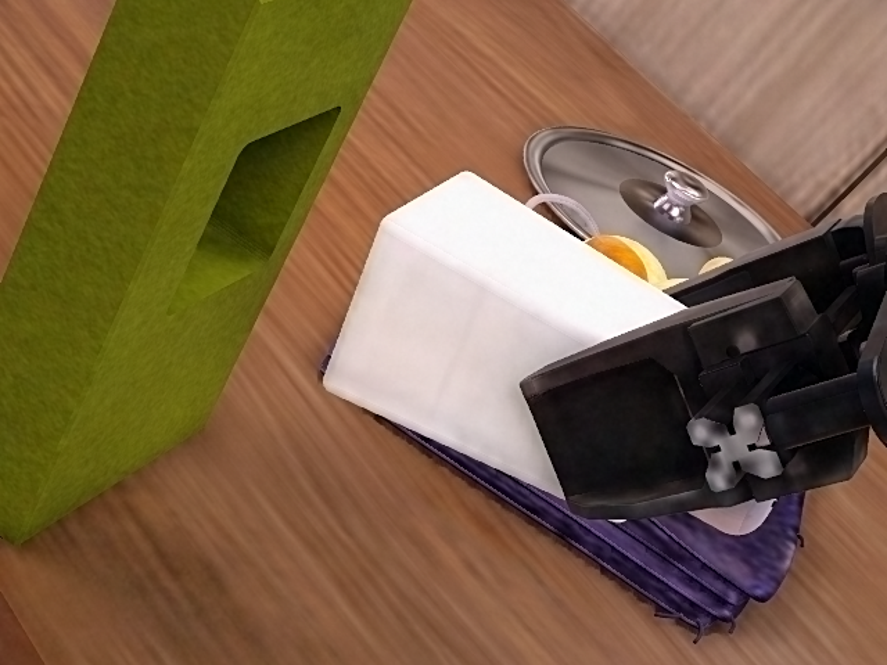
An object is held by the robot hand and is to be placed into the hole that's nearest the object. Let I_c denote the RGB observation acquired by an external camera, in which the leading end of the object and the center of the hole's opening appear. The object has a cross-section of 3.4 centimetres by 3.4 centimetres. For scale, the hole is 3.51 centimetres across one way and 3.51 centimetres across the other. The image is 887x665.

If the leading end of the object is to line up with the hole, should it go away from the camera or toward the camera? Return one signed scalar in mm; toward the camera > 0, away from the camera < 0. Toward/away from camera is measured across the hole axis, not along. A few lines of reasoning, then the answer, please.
Leading end at (392, 275), hole at (255, 209)
Gap along the axis ≈ 24.7 mm
Pushed straight in, it lands at (276, 195)
Its miss has a component of 9.2 px away from the camera
Scale that way ≈ 1.81 px/mm
Offset = 9.2 / 1.81 = 5.1 mm
=> +5.1
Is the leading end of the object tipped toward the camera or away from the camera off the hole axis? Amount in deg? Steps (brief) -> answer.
If it were straight, the object would be seen about 76° from end-on
It's seen about 74° from end-on
Its tail end leans 76 - 74 = 2° toward the camera, so its leading end points away from the camera
=> away, 2°
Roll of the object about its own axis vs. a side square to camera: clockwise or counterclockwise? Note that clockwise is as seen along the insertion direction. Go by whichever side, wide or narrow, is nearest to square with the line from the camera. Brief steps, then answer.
Across its leading end, its midline runs from (360, 358) to (424, 188)
Square to the camera, that would run from (344, 363) to (439, 186)
So it's rolled about 26° counterclockwise
=> counterclockwise
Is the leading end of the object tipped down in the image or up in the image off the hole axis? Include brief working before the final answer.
Leading end at (392, 275)
30 mm back along its center line: (545, 358)
If it were straight, that would be at (536, 374)
The difference has a component of 18.6 px up in the image
At about 6.04 px/mm, that's 18.6 / 6.04 = 3.1 mm
Its tail end leans asin(3.1 / 30) = 6° that way, so its leading end points down in the image
=> down
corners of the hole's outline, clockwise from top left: (242, 145), (344, 103), (266, 265), (162, 319)
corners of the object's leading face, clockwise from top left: (380, 213), (465, 165), (402, 329), (315, 389)
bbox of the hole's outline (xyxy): [162, 103, 344, 319]
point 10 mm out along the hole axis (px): (302, 241)
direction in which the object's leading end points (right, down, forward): [-0.85, -0.46, 0.24]
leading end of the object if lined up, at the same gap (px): (372, 290)
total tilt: 6°
